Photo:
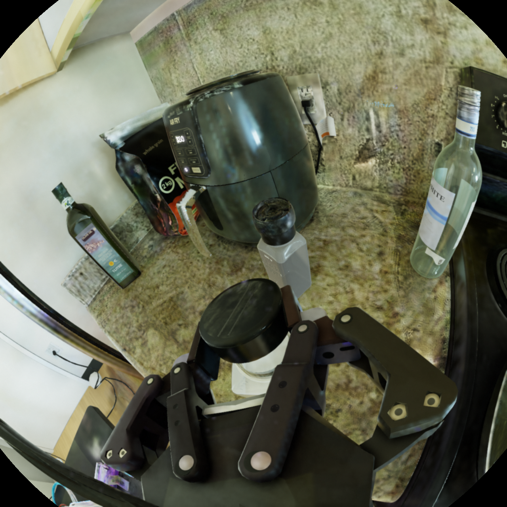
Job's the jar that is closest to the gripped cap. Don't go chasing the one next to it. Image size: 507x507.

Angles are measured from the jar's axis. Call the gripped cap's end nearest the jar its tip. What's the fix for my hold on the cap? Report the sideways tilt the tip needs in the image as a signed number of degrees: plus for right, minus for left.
-10.7°

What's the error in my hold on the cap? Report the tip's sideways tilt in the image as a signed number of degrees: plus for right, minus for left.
10.7°

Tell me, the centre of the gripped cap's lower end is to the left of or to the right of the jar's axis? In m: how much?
Right, 0.0038 m

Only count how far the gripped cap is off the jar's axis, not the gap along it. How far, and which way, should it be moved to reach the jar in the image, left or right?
3.8 mm left

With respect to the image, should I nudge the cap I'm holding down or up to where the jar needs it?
up

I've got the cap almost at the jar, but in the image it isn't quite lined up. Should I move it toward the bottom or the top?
top

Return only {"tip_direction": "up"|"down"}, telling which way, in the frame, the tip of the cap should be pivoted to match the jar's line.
{"tip_direction": "up"}
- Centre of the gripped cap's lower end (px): (251, 327)
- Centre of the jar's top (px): (259, 344)
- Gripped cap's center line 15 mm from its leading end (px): (240, 312)
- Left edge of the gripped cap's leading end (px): (215, 336)
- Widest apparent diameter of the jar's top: 62 px
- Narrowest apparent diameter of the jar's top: 55 px
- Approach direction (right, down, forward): [0.27, 0.66, 0.70]
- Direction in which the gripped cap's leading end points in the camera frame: [0.43, 0.81, 0.40]
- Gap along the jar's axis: 0.0372 m
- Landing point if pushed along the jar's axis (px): (264, 345)
